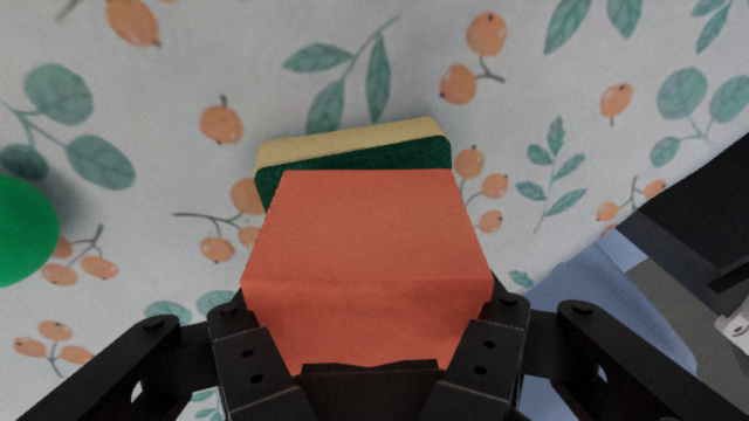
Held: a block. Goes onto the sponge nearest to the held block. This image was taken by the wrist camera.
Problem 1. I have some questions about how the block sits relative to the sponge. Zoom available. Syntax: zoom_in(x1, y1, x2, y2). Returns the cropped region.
zoom_in(160, 21, 560, 421)
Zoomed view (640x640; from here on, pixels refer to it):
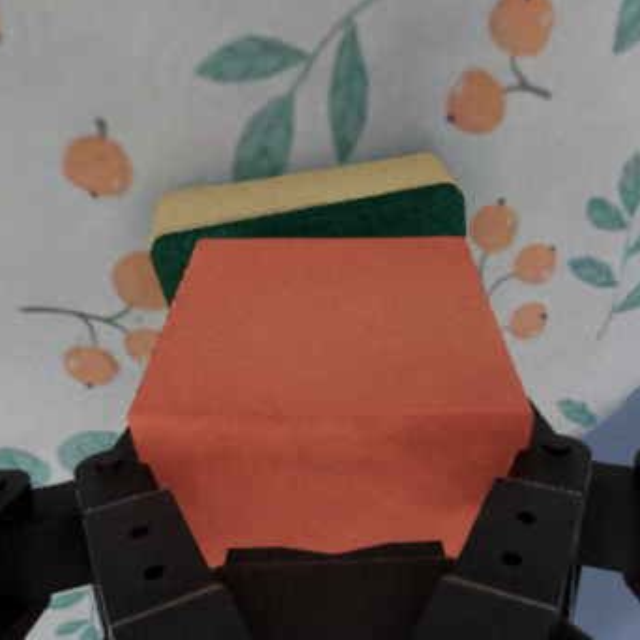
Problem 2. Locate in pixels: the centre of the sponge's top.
[323, 300]
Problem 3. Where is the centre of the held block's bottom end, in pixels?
[334, 340]
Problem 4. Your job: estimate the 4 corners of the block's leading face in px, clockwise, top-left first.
[197, 237], [468, 233], [445, 423], [225, 427]
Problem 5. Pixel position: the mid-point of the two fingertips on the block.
[334, 411]
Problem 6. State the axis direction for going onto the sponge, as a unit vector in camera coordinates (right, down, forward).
[-0.13, -0.53, 0.84]
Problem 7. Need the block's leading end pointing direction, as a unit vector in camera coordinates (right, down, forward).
[-0.03, -0.54, 0.84]
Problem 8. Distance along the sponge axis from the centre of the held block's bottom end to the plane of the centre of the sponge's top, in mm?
36.1 mm
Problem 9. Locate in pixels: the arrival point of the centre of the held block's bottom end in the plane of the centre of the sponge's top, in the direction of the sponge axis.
[322, 279]
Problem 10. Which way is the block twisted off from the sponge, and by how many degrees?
Clockwise, 8°
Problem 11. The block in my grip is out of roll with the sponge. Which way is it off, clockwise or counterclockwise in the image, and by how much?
Clockwise, by 8°.
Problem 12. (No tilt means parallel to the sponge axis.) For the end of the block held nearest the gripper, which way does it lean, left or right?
left
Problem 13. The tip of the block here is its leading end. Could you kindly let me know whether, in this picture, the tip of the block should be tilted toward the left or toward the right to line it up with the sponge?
The tip should be tilted toward the left.
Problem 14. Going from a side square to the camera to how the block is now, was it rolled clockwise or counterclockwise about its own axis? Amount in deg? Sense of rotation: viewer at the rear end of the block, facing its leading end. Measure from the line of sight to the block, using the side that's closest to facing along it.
Clockwise, 1°
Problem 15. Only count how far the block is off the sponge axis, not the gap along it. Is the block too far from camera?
No
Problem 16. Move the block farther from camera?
Yes
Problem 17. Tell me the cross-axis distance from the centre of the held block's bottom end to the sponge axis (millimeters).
8.4 mm
